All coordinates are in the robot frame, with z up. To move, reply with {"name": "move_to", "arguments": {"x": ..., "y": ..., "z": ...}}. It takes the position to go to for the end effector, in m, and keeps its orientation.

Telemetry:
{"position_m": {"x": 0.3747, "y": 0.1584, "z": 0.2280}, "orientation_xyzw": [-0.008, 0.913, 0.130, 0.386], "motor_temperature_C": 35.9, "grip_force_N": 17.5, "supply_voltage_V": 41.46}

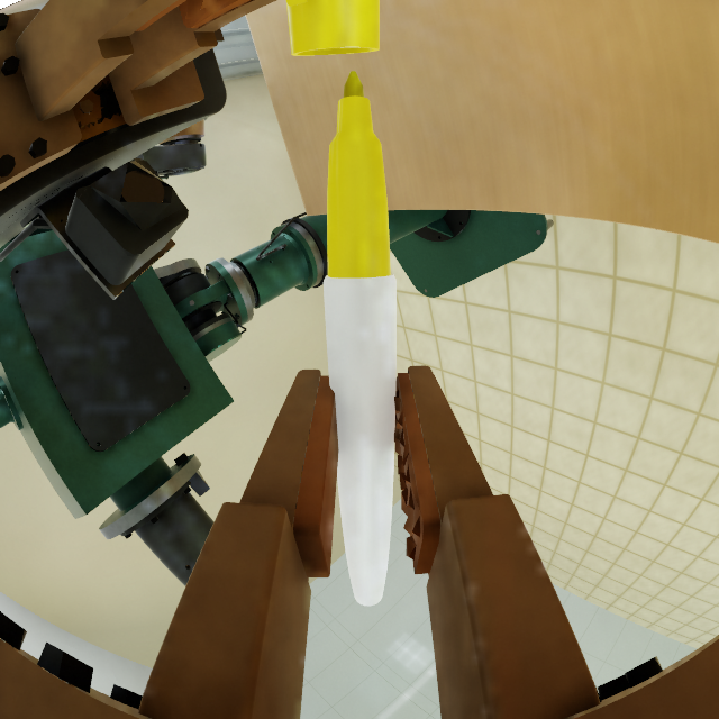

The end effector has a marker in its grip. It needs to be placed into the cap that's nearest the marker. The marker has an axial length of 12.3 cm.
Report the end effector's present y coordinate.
0.1584 m
